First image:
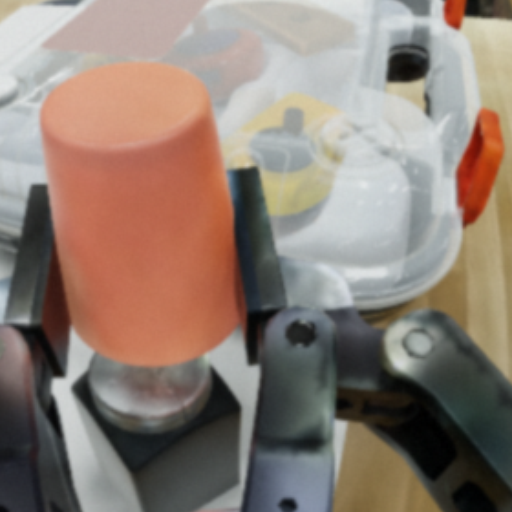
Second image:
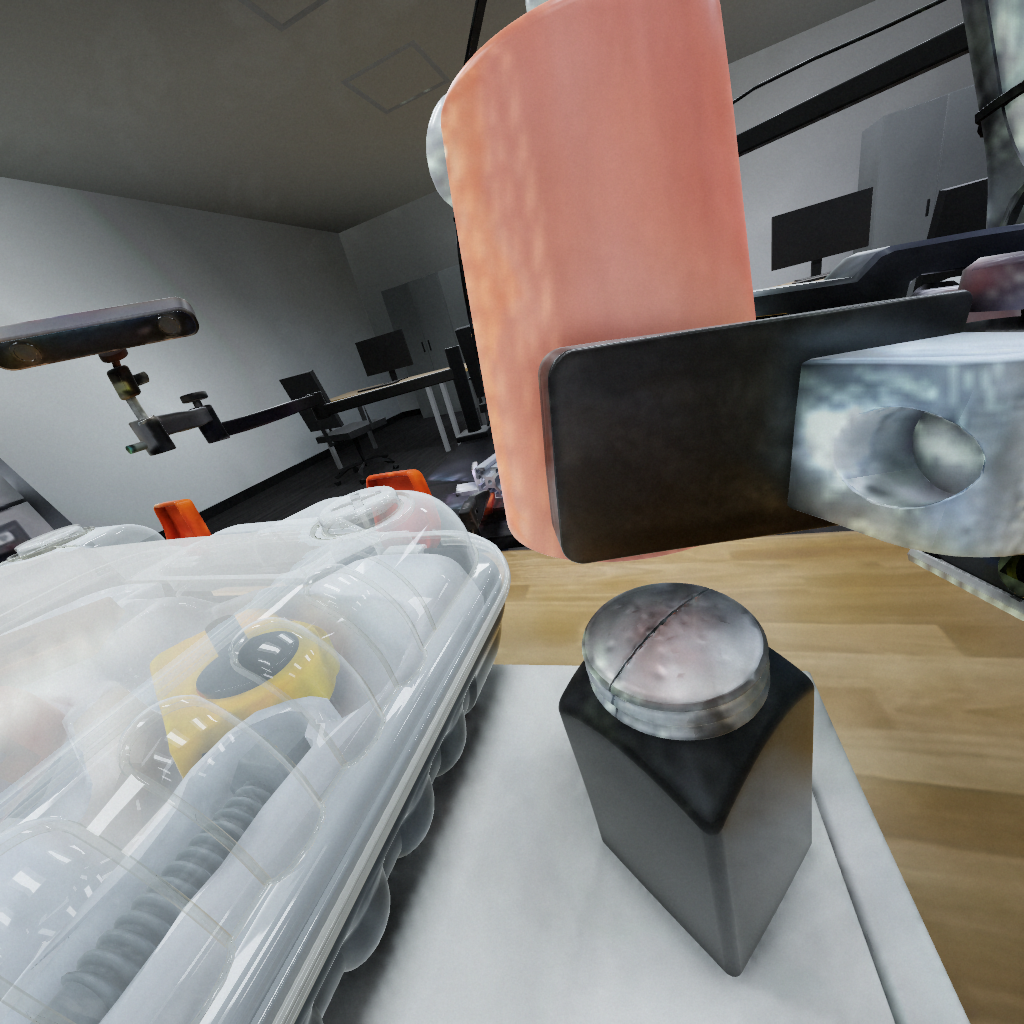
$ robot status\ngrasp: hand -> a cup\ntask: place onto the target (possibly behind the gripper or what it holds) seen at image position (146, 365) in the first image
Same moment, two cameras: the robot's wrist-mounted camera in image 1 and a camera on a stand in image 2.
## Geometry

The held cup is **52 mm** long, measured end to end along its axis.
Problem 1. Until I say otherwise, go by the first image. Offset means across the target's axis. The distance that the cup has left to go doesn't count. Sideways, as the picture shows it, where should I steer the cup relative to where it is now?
Further left
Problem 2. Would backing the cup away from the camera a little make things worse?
Yes
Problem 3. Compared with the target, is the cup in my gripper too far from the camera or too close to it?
It's too far from the camera.
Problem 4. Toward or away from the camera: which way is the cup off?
Away from the camera
